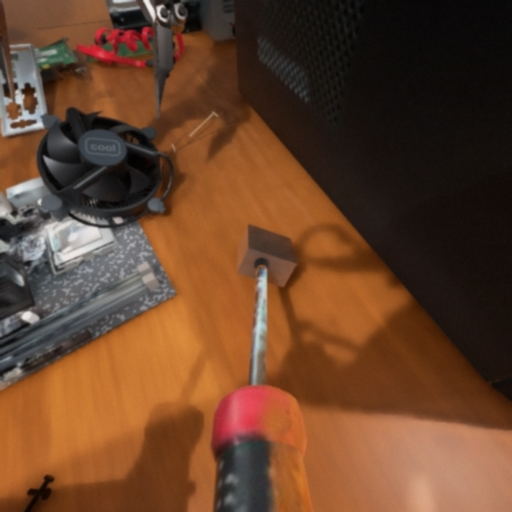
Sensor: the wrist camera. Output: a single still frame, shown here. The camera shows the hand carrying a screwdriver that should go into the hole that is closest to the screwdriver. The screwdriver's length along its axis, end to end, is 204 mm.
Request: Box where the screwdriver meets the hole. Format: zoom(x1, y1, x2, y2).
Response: zoom(210, 210, 310, 310)
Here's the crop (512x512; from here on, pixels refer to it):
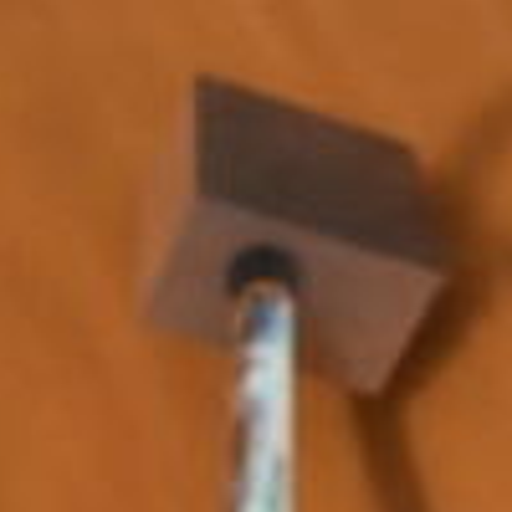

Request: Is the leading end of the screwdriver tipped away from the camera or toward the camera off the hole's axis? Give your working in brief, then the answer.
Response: If it were straight, the screwdriver would be seen about 35° from end-on
It's seen about 32° from end-on
Its tail end leans 35 - 32 = 3° toward the camera, so its leading end points away from the camera
Final answer: away
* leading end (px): (264,297)
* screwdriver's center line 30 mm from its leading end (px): (272,444)
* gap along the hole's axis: 3.6 mm
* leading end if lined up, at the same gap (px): (266,294)
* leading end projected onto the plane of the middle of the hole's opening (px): (263,280)
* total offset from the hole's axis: 0.4 mm
